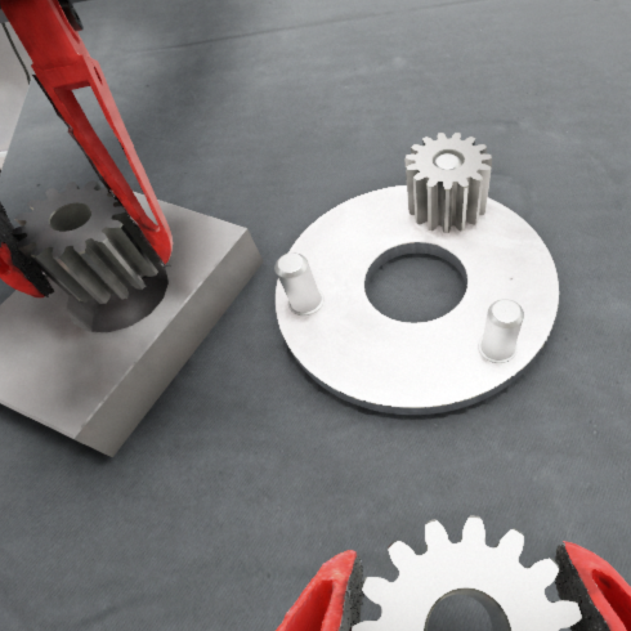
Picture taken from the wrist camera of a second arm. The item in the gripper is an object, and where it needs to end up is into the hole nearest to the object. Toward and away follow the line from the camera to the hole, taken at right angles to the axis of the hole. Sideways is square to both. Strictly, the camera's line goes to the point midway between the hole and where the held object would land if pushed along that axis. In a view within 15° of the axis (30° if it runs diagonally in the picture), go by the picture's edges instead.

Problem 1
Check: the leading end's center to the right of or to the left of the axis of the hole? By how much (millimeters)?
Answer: 6.0 mm right
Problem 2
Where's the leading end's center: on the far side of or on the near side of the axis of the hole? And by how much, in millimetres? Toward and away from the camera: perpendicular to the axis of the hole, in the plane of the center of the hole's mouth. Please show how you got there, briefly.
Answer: Leading end at (113, 266), hole at (118, 291)
Gap along the axis ≈ 10.1 mm
Pushed straight in, it lands at (128, 282)
Its miss has a component of 2.5 px to the far side
Scale that way ≈ 1.59 px/mm
Offset = 2.5 / 1.59 = 1.6 mm
Answer: 1.6 mm to the far side
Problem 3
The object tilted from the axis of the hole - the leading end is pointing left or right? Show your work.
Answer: Leading end at (113, 266)
20 mm back along its center line: (80, 229)
If it were straight, that would be at (78, 229)
The difference has a component of 1.9 px right
At about 2.7 px/mm, that's 1.9 / 2.7 = 0.7 mm
Its rear end leans asin(0.7 / 20) = 2° that way, so its leading end points left
Answer: Left
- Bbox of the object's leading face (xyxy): [61, 231, 163, 304]
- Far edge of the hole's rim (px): (94, 266)
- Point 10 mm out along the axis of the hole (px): (102, 276)
